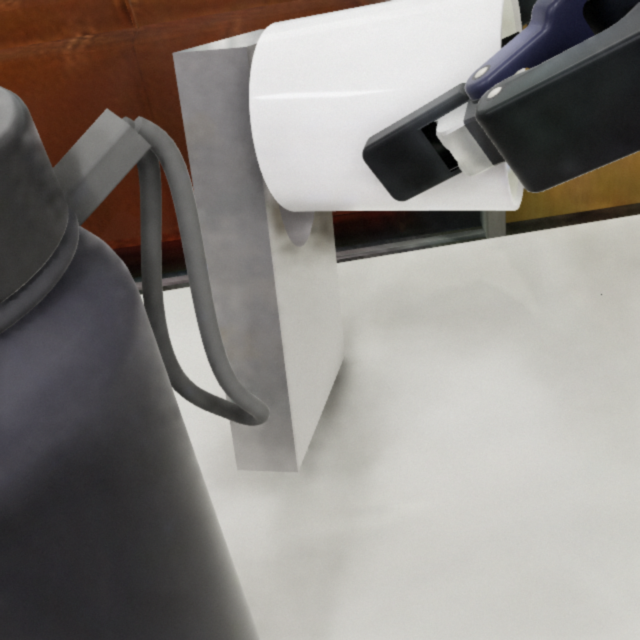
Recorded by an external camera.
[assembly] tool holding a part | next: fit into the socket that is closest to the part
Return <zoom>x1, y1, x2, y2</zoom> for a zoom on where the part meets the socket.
<zoom>100, 0, 480, 380</zoom>
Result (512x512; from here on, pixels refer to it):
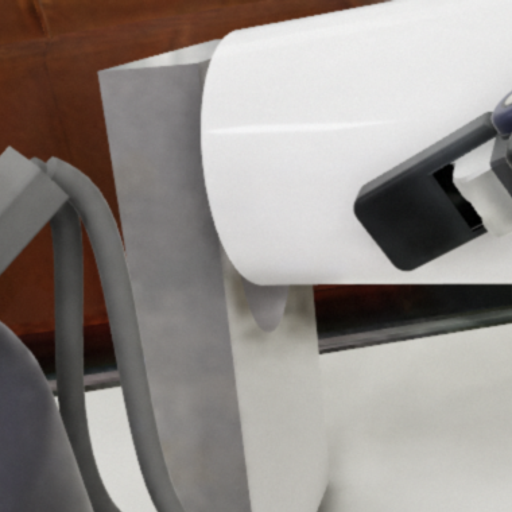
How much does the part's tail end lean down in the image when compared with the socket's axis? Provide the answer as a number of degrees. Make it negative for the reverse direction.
-1
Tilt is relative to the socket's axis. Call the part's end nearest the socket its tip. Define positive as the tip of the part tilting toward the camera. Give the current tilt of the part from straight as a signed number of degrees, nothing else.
-7
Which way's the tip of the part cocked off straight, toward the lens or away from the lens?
Away
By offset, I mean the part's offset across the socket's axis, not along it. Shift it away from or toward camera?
Away
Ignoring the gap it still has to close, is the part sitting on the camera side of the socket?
Yes
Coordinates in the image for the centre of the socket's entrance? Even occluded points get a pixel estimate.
[265, 215]
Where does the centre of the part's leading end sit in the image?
[251, 161]
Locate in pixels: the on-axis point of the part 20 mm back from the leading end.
[323, 154]
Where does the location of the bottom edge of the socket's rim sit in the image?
[272, 332]
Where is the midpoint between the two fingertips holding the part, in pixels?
[385, 166]
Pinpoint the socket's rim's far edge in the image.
[291, 211]
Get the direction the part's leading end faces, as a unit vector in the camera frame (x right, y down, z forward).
[-0.94, 0.00, 0.34]
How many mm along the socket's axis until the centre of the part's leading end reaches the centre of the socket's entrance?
6.3 mm
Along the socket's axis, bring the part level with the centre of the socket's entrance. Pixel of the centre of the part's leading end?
[228, 162]
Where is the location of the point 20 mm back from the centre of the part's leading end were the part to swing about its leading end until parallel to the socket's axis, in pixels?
[325, 156]
